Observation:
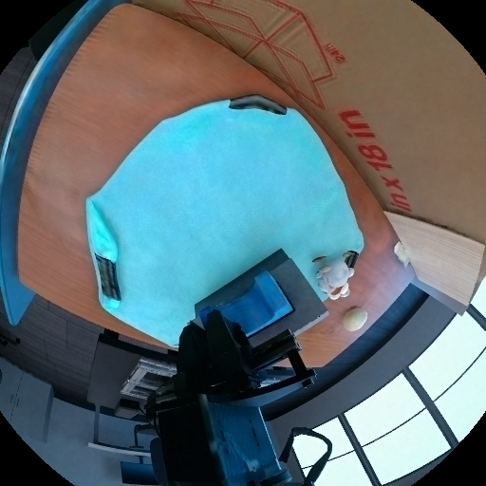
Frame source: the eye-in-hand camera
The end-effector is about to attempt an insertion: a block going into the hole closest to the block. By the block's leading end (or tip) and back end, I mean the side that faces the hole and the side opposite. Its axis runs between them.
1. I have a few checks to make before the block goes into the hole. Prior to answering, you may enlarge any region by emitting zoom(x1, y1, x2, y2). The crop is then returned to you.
zoom(170, 230, 340, 400)
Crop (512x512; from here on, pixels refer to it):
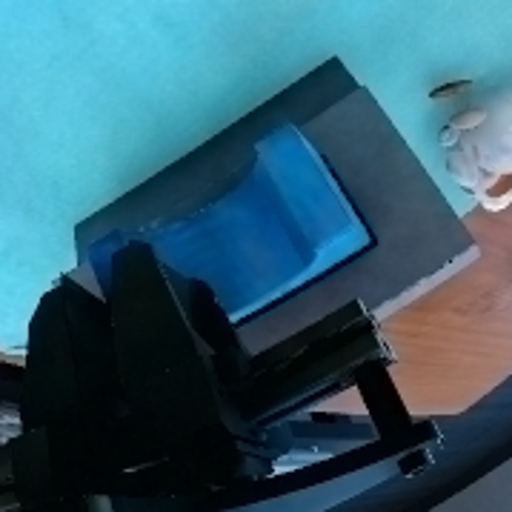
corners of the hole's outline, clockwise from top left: (146, 262), (323, 152), (380, 243), (183, 356)
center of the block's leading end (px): (249, 253)
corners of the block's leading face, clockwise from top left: (138, 259), (316, 151), (372, 241), (180, 350)
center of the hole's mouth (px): (254, 256)
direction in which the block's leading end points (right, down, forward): [0.34, 0.42, 0.84]
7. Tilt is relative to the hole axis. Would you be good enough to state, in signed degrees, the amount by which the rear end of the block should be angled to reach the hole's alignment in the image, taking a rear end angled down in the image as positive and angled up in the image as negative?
-3°
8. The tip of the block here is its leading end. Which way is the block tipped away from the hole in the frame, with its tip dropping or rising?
rising
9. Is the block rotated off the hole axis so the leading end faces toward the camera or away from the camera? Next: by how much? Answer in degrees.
away, 7°
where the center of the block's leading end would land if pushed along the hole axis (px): (255, 256)
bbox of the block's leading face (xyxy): [138, 151, 372, 350]
